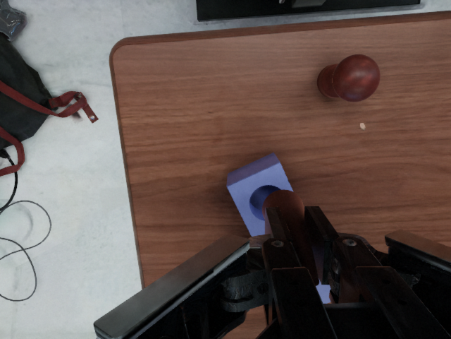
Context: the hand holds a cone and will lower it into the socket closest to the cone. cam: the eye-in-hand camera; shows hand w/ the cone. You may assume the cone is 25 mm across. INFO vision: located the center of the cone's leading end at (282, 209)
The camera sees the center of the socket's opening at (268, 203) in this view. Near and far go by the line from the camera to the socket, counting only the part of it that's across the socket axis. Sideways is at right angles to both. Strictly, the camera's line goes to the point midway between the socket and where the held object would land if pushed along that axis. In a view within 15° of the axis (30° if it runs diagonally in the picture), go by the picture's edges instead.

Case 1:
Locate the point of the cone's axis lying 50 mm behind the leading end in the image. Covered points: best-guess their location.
(300, 249)

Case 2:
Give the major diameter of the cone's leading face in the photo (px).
42 px

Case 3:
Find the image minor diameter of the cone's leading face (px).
39 px

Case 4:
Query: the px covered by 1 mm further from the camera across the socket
1.4

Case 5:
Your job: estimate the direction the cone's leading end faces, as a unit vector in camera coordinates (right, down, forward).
[0.01, -0.24, 0.97]

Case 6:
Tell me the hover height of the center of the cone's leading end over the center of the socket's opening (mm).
32.0 mm

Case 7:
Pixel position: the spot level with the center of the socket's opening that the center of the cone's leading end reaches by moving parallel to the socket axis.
(276, 193)

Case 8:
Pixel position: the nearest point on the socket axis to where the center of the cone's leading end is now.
(273, 220)

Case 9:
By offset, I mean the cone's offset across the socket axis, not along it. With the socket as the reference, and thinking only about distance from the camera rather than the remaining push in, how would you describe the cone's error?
Closer to the camera than the target

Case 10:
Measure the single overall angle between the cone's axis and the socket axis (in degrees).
1°
